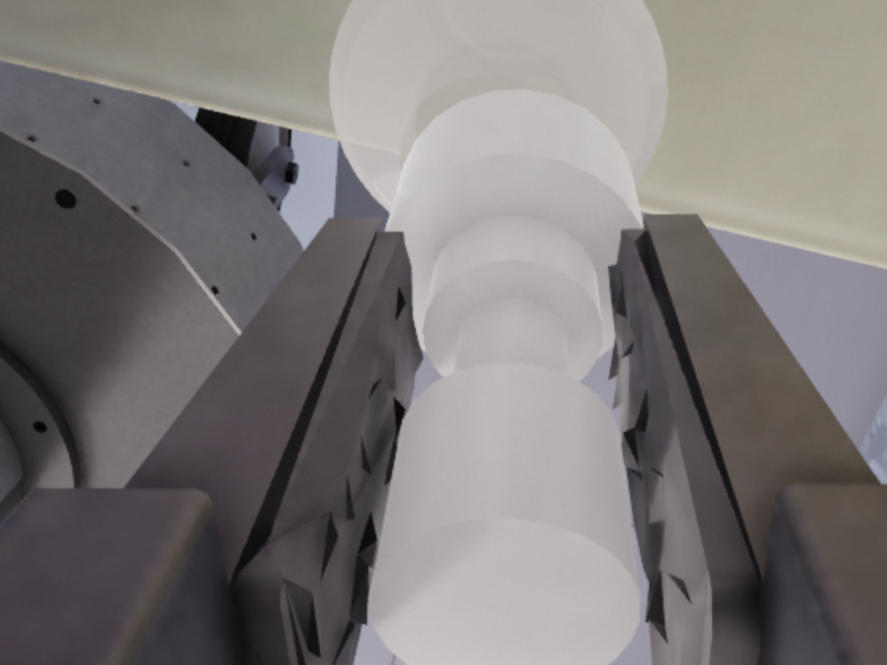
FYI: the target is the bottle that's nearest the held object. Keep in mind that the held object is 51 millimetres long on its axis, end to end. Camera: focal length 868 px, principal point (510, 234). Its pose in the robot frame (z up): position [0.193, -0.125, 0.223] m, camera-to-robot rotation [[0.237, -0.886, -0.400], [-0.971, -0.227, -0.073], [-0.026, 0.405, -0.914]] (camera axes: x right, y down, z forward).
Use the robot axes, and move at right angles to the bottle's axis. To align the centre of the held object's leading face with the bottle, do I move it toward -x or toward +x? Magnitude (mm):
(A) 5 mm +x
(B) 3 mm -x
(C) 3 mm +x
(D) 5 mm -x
C

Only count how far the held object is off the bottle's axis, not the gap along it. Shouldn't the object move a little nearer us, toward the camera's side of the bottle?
Yes

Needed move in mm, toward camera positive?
3 mm

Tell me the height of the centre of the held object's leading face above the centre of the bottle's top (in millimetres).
15

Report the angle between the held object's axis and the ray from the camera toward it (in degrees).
30

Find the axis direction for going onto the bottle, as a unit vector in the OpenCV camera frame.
[0.03, -0.41, 0.91]

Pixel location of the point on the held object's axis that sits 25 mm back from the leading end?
(509, 348)

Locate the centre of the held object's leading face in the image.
(516, 197)

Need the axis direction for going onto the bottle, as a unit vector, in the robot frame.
[0.00, 0.00, -1.00]

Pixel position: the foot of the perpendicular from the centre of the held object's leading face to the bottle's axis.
(487, 166)

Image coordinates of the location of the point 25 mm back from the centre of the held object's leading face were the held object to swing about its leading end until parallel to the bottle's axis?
(511, 309)

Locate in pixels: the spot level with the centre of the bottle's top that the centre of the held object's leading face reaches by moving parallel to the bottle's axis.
(519, 153)

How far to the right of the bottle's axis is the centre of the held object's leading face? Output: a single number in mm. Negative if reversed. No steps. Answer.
3

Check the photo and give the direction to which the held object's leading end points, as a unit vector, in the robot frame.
[0.15, 0.03, -0.99]

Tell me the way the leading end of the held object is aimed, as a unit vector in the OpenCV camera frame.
[0.03, -0.54, 0.84]

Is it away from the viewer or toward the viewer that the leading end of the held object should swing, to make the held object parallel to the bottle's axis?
away

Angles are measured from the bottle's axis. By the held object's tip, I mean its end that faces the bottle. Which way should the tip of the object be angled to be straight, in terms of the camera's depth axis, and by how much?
Away from the camera, 9°
